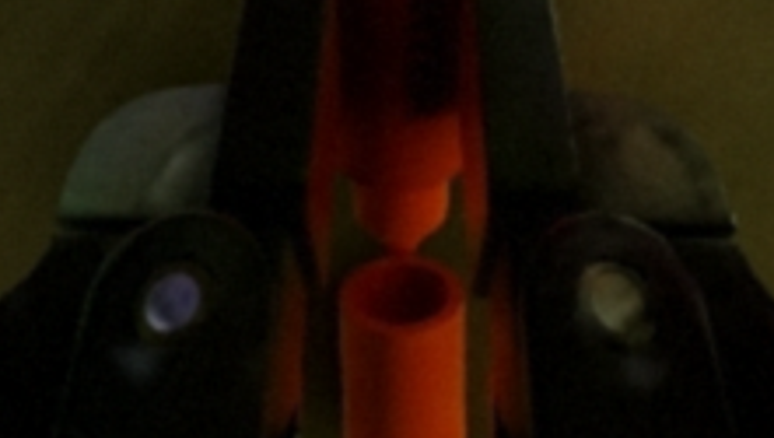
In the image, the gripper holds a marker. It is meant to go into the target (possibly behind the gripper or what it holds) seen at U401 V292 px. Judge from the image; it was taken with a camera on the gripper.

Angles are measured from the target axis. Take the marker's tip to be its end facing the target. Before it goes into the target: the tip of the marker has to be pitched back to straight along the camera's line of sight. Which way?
Toward the lens
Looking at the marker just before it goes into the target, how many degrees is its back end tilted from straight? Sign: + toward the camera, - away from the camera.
+15°
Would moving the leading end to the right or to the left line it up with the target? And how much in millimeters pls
right, 0.1 mm
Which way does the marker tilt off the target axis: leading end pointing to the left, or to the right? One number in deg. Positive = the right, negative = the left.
-1
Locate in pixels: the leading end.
[400, 260]
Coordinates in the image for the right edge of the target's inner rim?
[449, 290]
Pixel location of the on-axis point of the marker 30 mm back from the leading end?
[400, 58]
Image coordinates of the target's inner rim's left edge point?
[353, 293]
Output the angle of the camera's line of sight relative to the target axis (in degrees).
57 deg
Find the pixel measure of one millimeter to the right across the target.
7.8
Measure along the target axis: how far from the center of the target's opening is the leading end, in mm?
4.0 mm
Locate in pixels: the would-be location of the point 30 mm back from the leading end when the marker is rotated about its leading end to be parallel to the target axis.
[394, 29]
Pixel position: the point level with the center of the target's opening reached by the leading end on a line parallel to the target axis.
[400, 290]
